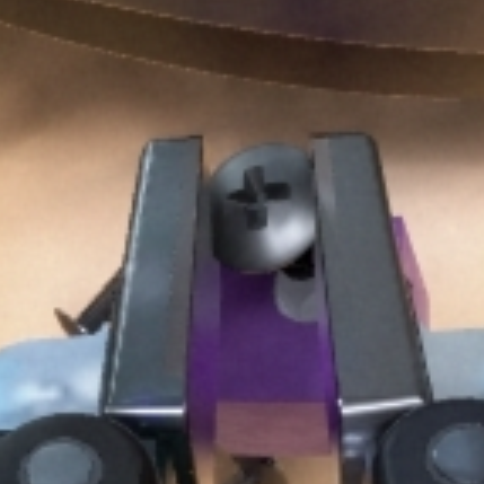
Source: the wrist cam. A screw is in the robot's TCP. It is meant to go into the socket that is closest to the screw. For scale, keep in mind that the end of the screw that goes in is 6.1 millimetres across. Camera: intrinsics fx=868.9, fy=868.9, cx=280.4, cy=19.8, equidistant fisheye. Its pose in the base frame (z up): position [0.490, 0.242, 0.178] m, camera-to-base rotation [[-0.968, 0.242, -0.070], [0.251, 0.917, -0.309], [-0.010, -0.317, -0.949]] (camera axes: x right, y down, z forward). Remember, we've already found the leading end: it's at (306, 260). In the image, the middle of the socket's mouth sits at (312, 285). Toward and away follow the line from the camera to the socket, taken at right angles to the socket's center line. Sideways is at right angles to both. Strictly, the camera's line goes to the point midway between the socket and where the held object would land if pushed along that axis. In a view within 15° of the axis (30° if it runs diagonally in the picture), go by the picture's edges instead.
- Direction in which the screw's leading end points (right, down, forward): [0.31, 0.58, 0.75]

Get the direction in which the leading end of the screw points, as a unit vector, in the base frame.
[-0.22, 0.38, -0.90]
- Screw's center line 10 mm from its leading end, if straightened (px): (283, 218)

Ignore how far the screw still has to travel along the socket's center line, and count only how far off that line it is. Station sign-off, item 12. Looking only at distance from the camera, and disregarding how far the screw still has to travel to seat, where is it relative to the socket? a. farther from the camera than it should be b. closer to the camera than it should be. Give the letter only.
b

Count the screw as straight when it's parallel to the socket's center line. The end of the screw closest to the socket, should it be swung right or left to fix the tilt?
It should be swung left.

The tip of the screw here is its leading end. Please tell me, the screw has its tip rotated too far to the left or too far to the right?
Too far to the right.

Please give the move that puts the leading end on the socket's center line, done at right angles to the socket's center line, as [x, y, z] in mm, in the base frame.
[2.3, -5.7, -3.6]
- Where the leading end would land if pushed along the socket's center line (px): (340, 320)
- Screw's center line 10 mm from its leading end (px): (280, 228)

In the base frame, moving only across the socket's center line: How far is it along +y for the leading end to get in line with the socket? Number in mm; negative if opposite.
-5.7

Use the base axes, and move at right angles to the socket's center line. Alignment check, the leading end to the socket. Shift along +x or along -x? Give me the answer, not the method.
+x
